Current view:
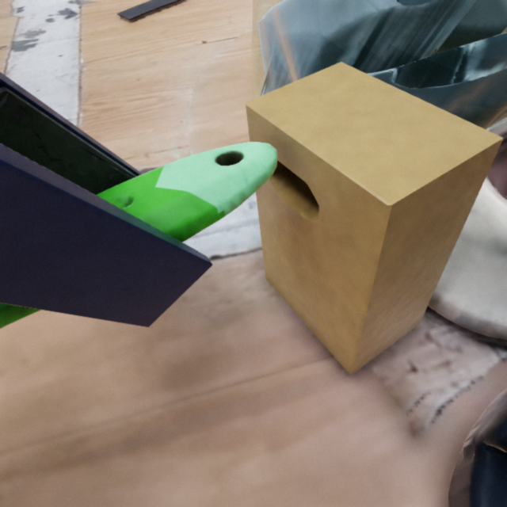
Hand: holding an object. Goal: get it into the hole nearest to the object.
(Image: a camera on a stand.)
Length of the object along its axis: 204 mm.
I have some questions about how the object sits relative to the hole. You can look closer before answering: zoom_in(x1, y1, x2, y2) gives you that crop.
zoom_in(30, 0, 340, 310)
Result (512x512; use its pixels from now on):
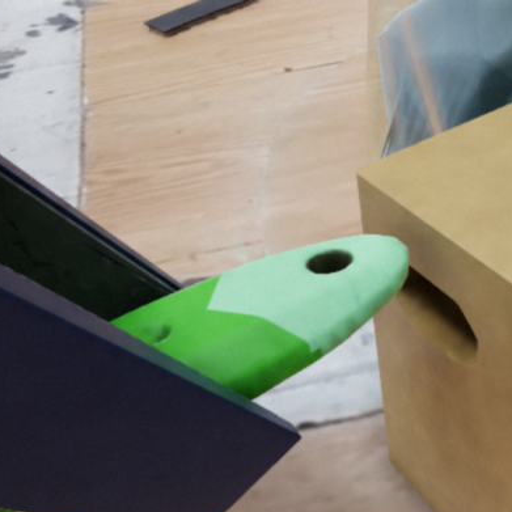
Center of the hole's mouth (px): (432, 314)
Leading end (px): (402, 250)
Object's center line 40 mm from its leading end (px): (216, 342)
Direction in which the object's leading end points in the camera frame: [0.83, -0.48, 0.29]
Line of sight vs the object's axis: 63.6°
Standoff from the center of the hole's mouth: 4.8 mm
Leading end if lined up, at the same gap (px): (413, 323)
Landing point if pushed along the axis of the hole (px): (422, 240)
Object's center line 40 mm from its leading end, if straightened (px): (215, 340)

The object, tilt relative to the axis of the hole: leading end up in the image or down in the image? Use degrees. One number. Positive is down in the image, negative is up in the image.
-0.4

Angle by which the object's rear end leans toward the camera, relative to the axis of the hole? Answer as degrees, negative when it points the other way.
-0.2

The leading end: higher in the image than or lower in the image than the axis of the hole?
Higher

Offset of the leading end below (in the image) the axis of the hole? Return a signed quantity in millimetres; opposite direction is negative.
-14.0

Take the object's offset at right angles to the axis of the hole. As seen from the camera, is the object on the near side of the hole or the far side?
near

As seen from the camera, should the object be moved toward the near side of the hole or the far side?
far
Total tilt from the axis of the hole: 0.5°
